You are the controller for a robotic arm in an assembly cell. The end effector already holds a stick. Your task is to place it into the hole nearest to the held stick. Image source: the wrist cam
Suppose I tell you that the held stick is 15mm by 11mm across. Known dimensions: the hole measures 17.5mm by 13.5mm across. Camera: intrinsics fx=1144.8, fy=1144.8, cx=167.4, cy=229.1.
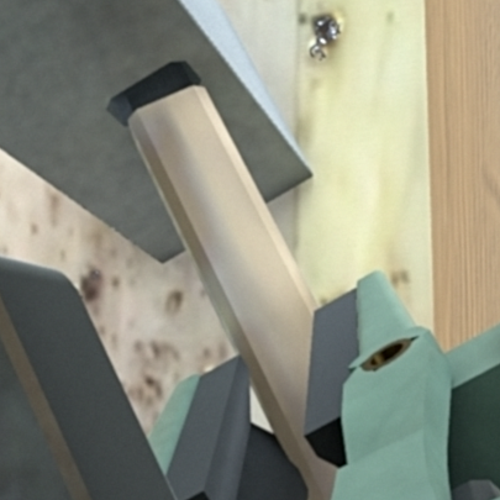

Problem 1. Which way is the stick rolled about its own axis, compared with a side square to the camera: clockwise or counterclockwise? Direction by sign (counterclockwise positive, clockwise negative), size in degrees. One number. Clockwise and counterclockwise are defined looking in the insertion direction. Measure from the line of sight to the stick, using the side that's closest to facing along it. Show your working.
Across its leading end, its midline runs from (130, 129) to (205, 97)
Square to the camera, that would run from (131, 131) to (205, 94)
So it's rolled about 7° clockwise
Answer: -7

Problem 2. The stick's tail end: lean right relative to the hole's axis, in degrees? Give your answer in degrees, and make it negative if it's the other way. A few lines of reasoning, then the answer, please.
Leading end at (168, 113)
50 mm back along its center line: (286, 350)
If it were straight, that would be at (284, 350)
The difference has a component of 1.6 px right
At about 6.11 px/mm, that's 1.6 / 6.11 = 0.3 mm
Its tail end leans asin(0.3 / 50) = 0° that way
Answer: 0

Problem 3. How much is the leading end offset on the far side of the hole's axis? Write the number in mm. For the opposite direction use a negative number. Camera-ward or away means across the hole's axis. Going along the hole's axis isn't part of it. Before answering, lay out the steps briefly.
Leading end at (168, 113), hole at (154, 94)
Gap along the axis ≈ 7.2 mm
Pushed straight in, it lands at (153, 83)
Its miss has a component of 10.5 px to the near side
Scale that way ≈ 2.85 px/mm
Offset = 10.5 / 2.85 = 3.7 mm
Answer: -3.7

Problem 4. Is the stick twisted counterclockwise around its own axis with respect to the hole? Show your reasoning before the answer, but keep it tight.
Across its leading end, its midline runs from (130, 129) to (205, 97)
Matched to the hole, that would run from (133, 134) to (203, 92)
So it's rolled about 16° clockwise
Answer: No

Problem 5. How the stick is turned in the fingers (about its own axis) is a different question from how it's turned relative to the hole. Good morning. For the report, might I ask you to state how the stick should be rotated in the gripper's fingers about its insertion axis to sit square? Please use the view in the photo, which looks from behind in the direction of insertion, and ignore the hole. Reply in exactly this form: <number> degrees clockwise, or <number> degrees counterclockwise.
20 degrees counterclockwise

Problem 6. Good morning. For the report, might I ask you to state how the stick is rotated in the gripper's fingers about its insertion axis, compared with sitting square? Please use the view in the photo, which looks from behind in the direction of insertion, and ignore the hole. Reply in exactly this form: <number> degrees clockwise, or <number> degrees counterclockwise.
20 degrees clockwise
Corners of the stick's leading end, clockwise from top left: (126, 114), (203, 81), (208, 112), (134, 143)
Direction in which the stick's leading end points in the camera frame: [-0.39, -0.82, 0.42]
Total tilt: 0 degrees
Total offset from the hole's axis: 3.8 mm
